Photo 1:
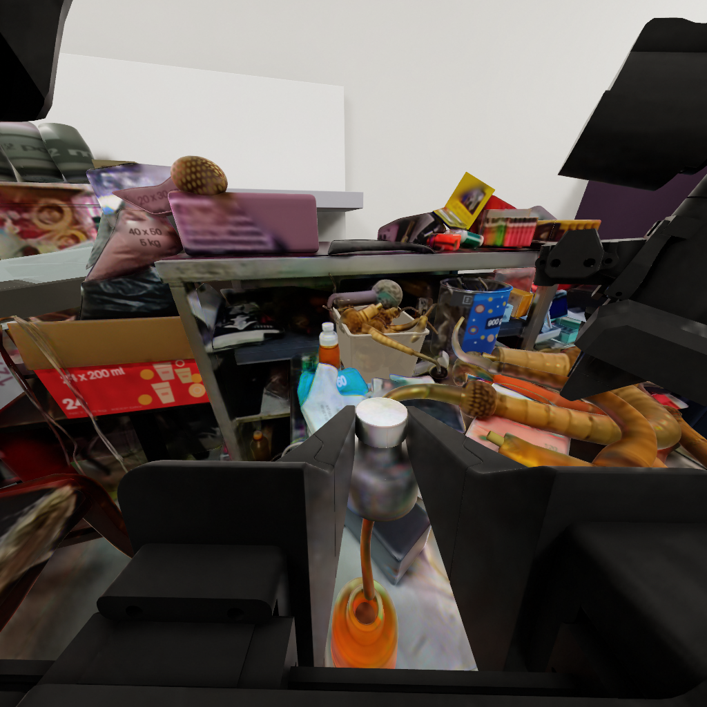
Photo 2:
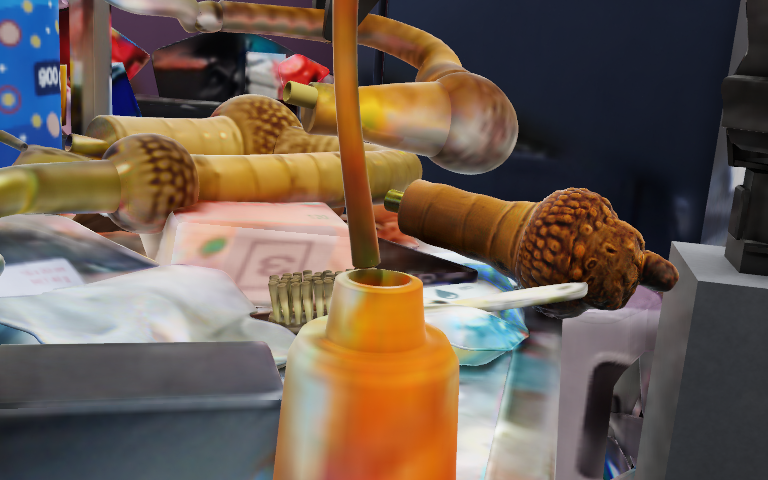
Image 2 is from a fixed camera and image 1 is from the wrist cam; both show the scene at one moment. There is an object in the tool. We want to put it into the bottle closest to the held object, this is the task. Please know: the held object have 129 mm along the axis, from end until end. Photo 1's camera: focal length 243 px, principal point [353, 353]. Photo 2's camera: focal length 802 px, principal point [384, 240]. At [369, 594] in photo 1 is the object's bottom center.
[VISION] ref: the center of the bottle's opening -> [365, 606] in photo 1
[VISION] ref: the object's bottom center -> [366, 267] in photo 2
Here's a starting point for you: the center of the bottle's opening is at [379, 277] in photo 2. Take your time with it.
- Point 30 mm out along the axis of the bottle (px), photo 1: [366, 583]
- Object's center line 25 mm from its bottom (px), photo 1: [370, 567]
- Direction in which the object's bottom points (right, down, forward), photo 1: [-0.01, 0.94, 0.34]
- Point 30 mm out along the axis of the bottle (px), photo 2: [388, 150]
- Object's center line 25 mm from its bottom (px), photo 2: [360, 163]
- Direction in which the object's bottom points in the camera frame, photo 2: [0.05, 0.99, 0.16]
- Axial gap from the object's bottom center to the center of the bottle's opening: 1 mm
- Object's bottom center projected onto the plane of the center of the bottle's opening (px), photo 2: [366, 271]
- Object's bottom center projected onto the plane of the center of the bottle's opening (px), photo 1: [369, 595]

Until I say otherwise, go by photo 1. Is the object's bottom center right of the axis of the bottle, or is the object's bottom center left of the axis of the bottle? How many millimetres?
Right, 2 mm

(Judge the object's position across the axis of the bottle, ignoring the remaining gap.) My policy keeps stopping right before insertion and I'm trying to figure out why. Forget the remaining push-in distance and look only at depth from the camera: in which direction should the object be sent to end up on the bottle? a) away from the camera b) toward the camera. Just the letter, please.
b

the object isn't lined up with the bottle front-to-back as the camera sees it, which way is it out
back, away from the camera

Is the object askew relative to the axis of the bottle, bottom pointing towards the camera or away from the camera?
Towards

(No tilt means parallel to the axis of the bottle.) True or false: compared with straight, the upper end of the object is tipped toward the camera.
False
